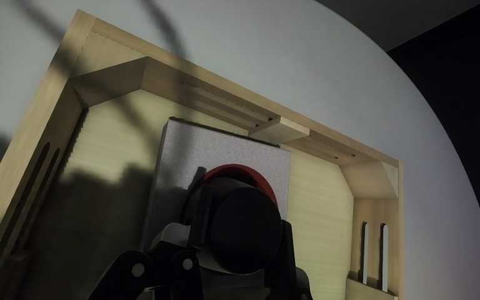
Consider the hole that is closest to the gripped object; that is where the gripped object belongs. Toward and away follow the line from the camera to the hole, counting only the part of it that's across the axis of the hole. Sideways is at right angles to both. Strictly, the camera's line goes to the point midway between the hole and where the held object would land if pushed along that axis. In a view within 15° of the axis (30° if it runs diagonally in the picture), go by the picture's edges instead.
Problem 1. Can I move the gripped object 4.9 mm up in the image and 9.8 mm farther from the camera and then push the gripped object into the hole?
Yes. It's already straight, so go ahead.
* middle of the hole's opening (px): [235, 217]
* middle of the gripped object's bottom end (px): [223, 221]
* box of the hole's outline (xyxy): [191, 172, 271, 265]
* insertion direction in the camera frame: [-0.47, 0.16, 0.87]
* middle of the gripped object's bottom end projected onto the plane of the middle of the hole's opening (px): [221, 221]
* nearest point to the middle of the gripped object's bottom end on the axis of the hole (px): [236, 217]
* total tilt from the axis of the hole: 1°
